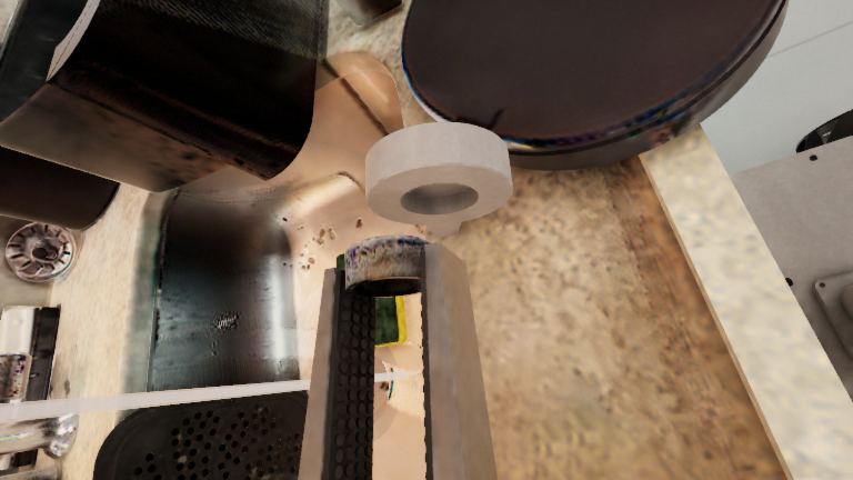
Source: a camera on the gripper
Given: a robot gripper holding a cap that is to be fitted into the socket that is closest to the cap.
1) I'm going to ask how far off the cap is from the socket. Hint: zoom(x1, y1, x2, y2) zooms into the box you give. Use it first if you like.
zoom(220, 130, 530, 440)
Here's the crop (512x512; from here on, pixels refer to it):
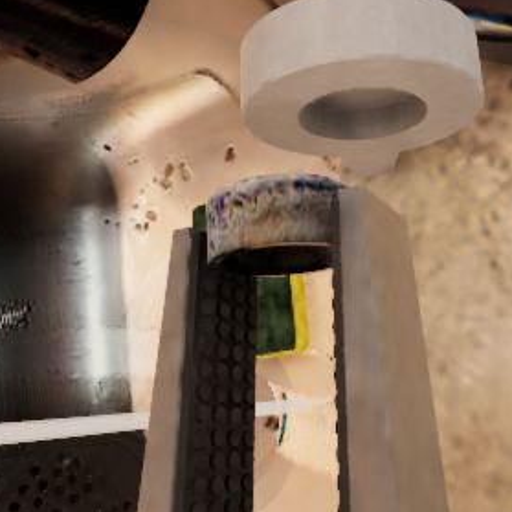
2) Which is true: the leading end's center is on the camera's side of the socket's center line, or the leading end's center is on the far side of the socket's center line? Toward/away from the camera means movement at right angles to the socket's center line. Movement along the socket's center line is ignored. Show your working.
Leading end at [280, 194], socket at [362, 116]
Gap along the axis ≈ 23.0 mm
Pushed straight in, it lands at [277, 91]
Its miss has a component of 29.0 px towards the camera
Scale that way ≈ 1.88 px/mm
Offset = 29.0 / 1.88 = 15.4 mm
=> camera's side
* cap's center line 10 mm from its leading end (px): [283, 243]
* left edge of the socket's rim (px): [297, 119]
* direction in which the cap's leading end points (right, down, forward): [-0.09, -0.95, 0.29]
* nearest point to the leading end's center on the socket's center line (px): [369, 209]
